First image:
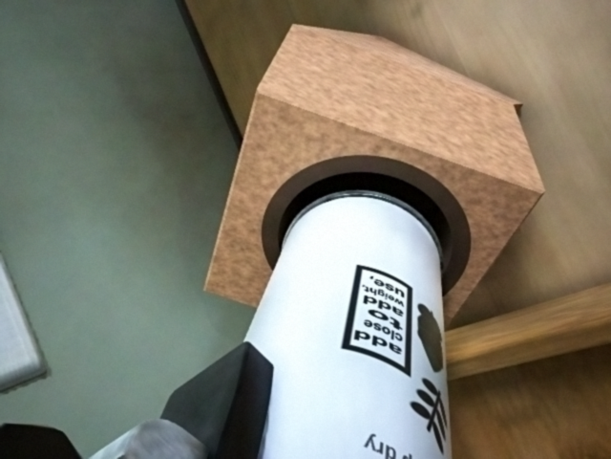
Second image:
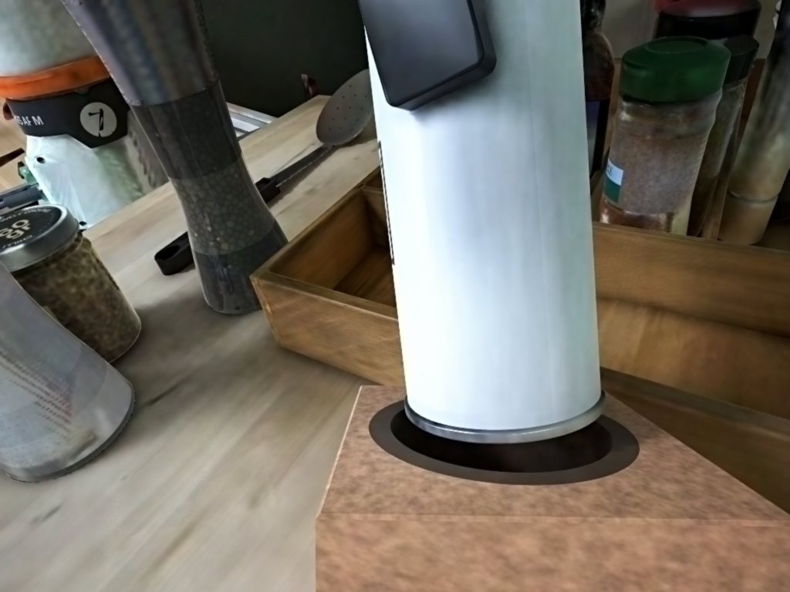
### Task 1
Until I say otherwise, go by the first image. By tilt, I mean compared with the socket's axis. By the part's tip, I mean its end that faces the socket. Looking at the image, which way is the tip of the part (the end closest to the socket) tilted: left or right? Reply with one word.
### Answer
right
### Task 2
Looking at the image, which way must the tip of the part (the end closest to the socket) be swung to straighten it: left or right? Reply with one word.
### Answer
left
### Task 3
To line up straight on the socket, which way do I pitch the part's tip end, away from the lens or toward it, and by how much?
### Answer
Toward the lens, 8°
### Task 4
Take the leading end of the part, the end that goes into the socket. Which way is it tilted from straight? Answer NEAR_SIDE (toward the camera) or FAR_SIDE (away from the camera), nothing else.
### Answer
FAR_SIDE
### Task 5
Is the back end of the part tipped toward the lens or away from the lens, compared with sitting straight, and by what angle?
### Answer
Toward the lens, 8°
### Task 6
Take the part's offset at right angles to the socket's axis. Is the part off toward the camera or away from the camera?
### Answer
away from the camera
